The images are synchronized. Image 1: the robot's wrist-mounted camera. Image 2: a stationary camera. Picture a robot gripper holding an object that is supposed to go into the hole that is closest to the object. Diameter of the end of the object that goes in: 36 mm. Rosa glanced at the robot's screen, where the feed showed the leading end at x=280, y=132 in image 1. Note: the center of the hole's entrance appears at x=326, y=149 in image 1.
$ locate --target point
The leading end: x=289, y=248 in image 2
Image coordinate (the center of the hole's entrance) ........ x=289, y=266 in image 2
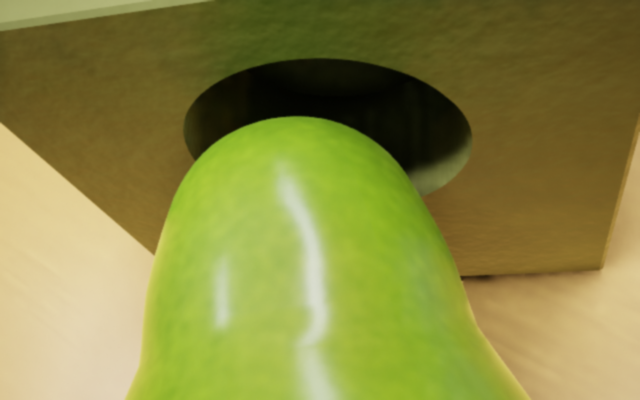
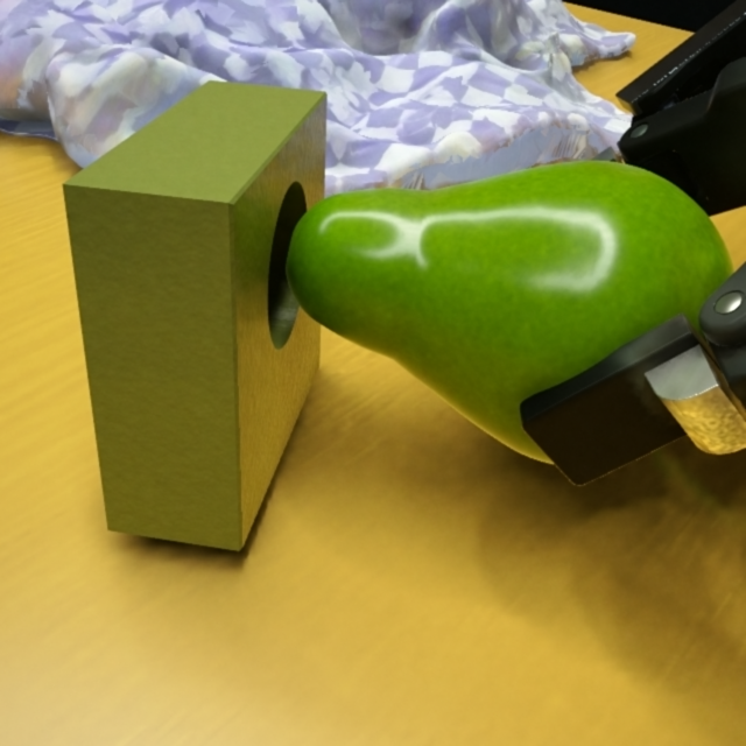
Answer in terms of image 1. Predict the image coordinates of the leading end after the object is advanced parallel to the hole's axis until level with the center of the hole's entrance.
x=281, y=125
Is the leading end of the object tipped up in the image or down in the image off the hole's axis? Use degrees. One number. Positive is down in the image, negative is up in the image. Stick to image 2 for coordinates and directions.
-6
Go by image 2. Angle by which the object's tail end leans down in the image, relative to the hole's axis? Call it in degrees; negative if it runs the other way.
6
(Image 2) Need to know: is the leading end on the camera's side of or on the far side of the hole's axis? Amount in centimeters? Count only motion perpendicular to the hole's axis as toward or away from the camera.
0.7 cm to the camera's side
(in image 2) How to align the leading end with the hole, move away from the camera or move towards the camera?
away
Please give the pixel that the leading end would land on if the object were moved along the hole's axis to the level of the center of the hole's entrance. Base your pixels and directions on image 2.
x=284, y=247
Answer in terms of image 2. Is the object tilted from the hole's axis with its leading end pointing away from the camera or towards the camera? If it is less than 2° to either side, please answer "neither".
towards
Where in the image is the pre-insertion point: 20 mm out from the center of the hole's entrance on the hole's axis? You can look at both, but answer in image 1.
x=318, y=292
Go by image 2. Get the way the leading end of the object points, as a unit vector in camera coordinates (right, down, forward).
[-0.97, -0.21, -0.12]
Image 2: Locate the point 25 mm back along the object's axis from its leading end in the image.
x=400, y=274
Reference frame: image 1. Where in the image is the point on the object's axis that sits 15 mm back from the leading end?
x=295, y=247
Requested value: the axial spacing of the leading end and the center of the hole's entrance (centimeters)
0.1
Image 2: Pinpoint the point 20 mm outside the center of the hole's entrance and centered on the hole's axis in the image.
x=376, y=277
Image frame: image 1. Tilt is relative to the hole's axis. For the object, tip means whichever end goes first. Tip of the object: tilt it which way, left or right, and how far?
11° to the right
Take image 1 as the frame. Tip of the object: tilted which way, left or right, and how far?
11° to the left
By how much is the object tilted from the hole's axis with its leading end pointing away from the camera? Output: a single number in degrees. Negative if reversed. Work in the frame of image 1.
-8
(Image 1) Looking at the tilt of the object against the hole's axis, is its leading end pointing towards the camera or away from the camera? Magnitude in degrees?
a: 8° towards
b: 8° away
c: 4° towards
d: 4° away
a
